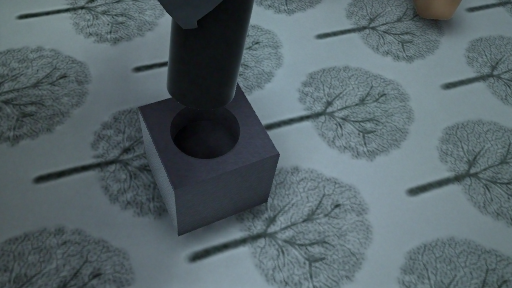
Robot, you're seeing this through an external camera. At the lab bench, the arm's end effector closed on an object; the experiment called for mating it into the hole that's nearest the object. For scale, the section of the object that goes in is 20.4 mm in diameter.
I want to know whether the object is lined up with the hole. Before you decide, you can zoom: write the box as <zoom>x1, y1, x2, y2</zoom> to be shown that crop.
<zoom>70, 0, 340, 270</zoom>
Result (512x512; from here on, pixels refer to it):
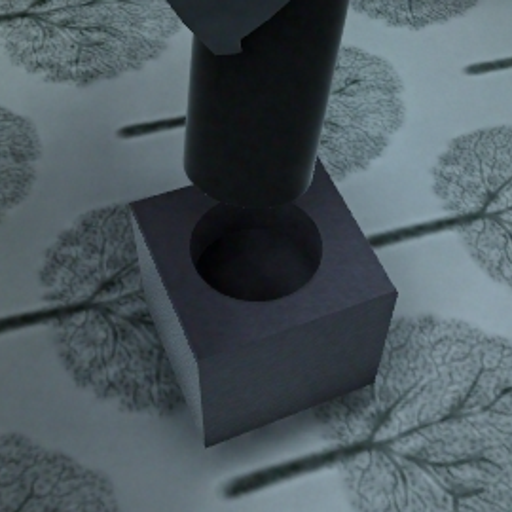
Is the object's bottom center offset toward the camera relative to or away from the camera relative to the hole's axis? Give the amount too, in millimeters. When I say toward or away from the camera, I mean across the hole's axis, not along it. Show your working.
Bottom at (248, 166), hole at (256, 245)
Gap along the axis ≈ 13.6 mm
Pushed straight in, it lands at (247, 218)
Its miss has a component of 27.0 px away from the camera
Scale that way ≈ 4.78 px/mm
Offset = 27.0 / 4.78 = 5.6 mm
=> Away, 5.6 mm
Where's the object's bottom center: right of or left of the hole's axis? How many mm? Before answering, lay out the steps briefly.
Bottom at (248, 166), hole at (256, 245)
Gap along the axis ≈ 13.6 mm
Pushed straight in, it lands at (247, 218)
Its miss has a component of 9.1 px left
Scale that way ≈ 5.98 px/mm
Offset = 9.1 / 5.98 = 1.5 mm
=> Left, 1.5 mm
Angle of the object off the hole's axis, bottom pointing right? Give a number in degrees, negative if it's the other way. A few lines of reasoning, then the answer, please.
Bottom at (248, 166)
20 mm back along its center line: (264, 55)
If it were straight, that would be at (248, 71)
The difference has a component of 15.6 px right
At about 7.18 px/mm, that's 15.6 / 7.18 = 2.2 mm
Its upper end leans asin(2.2 / 20) = 6° that way, so its bottom points left
=> -6
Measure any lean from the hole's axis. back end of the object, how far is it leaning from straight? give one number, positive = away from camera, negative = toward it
+11°
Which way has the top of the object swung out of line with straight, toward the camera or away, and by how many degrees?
Away from the camera, 11°
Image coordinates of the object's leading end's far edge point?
(247, 127)
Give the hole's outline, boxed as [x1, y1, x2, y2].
[190, 194, 322, 301]
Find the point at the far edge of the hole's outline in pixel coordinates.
(257, 194)
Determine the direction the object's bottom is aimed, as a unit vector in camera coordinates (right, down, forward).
[-0.20, 0.70, 0.69]
